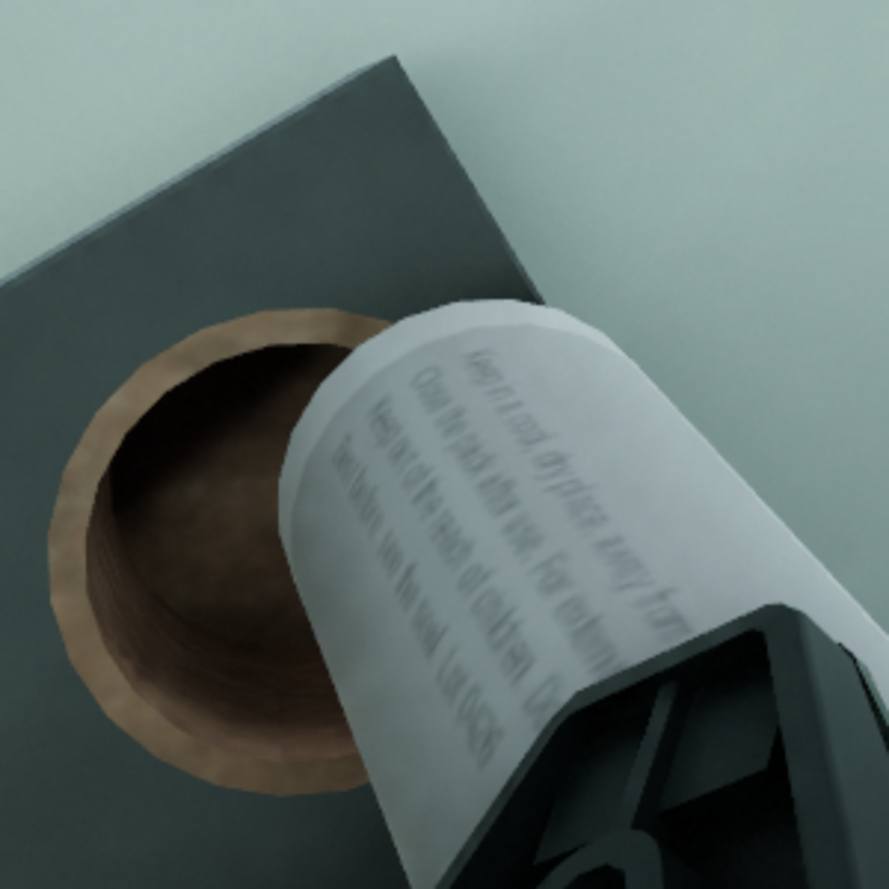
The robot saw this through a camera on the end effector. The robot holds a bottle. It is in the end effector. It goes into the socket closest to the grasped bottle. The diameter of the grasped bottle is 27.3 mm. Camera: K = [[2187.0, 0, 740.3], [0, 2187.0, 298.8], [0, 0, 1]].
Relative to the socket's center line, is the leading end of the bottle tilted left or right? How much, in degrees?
left, 7 degrees
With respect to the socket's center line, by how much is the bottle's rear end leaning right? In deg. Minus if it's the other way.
7
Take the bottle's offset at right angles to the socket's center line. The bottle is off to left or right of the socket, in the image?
Right
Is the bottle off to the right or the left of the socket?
It's off to the right.
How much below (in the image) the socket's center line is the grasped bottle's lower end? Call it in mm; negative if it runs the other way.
-5.9
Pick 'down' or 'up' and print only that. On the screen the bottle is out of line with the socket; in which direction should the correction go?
down
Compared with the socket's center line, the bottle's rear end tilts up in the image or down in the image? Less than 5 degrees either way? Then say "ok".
down
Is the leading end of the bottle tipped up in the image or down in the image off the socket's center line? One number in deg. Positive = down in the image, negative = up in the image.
-13
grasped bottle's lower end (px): x=471, y=477
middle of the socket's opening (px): x=305, y=553
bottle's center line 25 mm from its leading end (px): x=567, y=630
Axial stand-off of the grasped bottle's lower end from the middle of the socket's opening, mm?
Can't tell exactly from nearly end-on: roughly 3 to 20 mm. A side view would settle it.
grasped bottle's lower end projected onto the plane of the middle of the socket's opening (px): x=463, y=466
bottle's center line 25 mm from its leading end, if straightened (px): x=519, y=543
